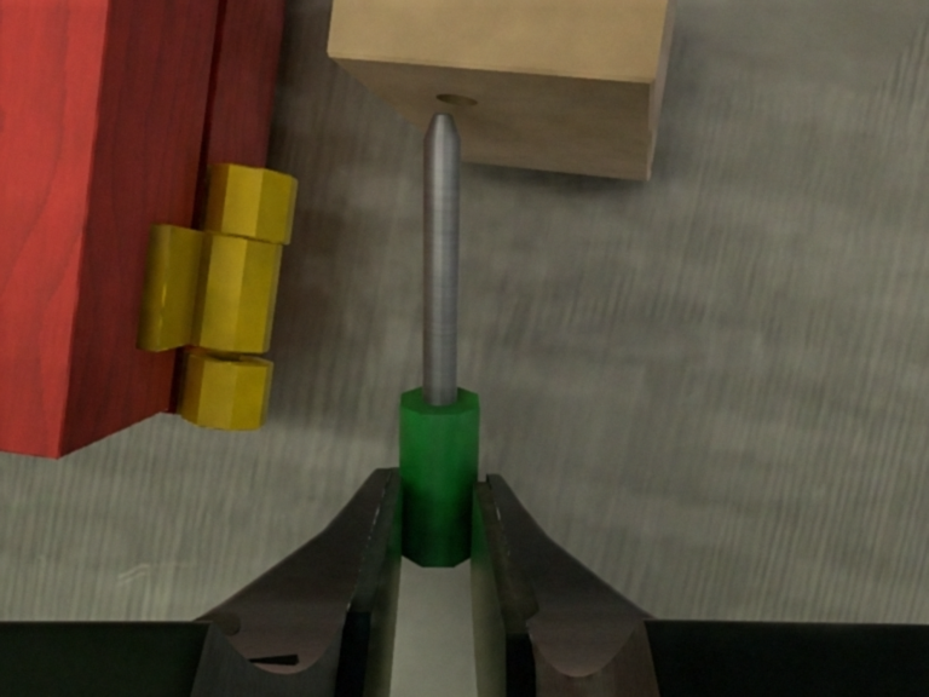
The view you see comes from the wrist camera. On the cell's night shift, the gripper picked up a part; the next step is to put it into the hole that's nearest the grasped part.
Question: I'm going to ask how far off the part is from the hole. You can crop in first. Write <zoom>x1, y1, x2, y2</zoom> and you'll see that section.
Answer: <zoom>340, 50, 580, 290</zoom>
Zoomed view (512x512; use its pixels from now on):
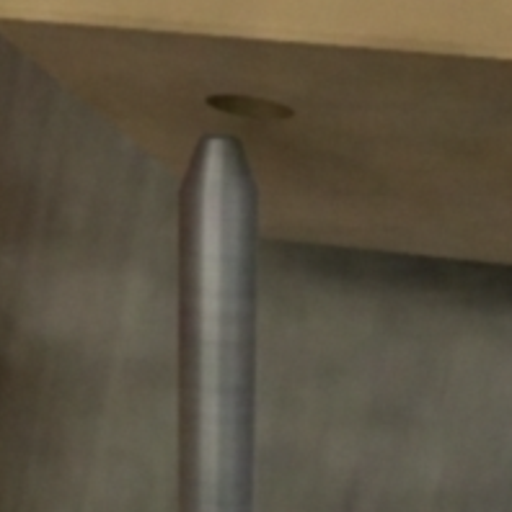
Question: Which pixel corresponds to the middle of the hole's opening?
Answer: (250, 107)
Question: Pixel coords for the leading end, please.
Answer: (219, 134)
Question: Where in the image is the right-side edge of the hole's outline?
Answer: (295, 113)
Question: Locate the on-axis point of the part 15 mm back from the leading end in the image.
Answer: (217, 339)
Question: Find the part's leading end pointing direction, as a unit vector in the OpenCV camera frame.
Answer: [0.02, -0.95, -0.31]
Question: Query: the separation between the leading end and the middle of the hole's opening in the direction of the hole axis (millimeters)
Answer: 2.4
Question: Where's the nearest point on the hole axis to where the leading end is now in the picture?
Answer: (245, 140)
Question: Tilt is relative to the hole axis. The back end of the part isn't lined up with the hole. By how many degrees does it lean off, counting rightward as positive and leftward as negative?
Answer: +7°
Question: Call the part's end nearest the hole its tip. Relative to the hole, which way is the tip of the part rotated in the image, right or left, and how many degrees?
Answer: Left, 7 degrees
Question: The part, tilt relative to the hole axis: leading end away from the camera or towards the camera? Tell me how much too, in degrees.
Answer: 13 degrees towards
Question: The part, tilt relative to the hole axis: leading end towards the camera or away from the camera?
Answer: Towards
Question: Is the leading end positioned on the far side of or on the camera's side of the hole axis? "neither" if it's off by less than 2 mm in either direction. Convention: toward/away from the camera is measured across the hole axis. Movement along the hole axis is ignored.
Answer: neither
